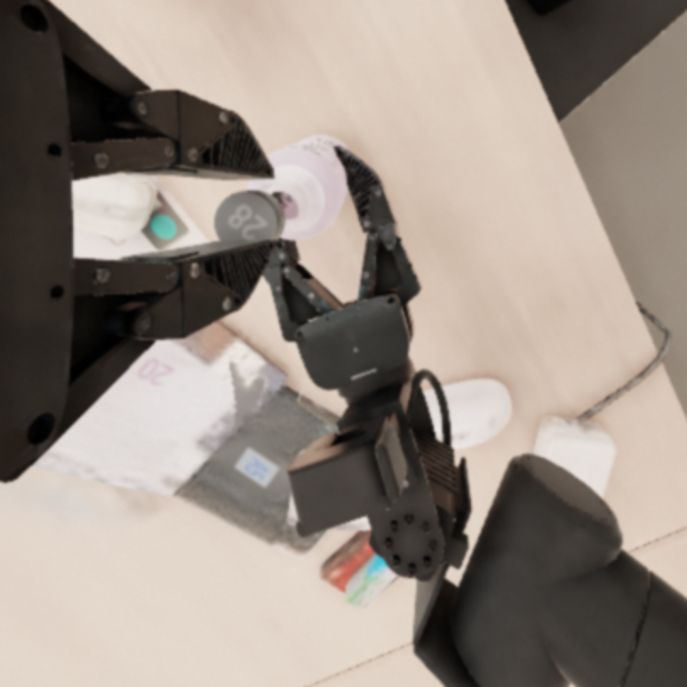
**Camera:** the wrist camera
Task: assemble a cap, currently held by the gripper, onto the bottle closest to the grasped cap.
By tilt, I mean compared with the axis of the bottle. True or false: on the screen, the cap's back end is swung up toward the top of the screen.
True
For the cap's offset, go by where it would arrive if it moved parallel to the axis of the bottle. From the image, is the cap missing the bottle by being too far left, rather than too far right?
Yes
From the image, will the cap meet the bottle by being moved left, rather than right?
No
